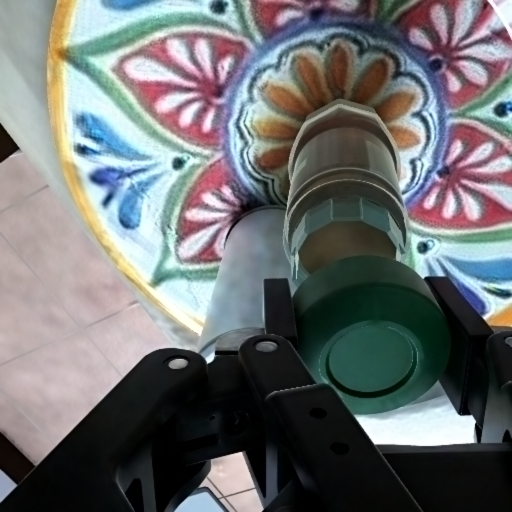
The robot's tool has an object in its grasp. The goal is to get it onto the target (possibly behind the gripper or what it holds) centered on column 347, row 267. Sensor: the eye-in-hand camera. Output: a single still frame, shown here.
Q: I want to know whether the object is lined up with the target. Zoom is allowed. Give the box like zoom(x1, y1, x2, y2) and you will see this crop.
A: zoom(170, 130, 470, 430)
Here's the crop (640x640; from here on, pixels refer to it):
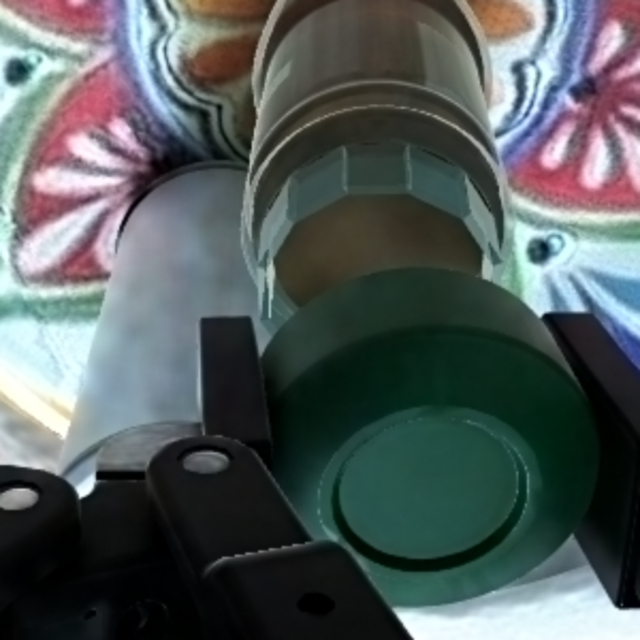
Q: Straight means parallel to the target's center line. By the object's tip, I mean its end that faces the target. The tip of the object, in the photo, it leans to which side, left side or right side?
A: left
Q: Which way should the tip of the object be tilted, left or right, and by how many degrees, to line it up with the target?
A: Right, 6 degrees
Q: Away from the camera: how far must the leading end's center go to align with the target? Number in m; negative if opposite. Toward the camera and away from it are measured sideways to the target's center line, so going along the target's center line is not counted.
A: -0.003
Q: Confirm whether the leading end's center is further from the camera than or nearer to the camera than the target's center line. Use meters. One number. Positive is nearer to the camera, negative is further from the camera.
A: -0.003
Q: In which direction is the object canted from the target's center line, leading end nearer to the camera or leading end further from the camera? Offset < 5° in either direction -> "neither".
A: neither
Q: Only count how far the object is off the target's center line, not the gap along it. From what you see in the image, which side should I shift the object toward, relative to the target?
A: The left
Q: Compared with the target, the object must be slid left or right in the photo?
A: Left
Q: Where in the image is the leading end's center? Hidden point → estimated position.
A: (405, 403)
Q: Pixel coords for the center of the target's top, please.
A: (379, 293)
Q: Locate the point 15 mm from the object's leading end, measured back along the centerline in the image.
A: (424, 477)
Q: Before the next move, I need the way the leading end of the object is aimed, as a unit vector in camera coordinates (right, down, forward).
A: [0.00, -0.48, 0.88]
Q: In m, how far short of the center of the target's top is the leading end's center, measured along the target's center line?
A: 0.021 m
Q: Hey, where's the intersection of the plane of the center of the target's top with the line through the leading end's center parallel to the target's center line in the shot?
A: (398, 313)
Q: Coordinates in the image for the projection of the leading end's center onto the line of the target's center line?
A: (383, 383)
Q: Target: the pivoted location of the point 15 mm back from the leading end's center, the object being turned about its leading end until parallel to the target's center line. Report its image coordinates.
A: (410, 480)
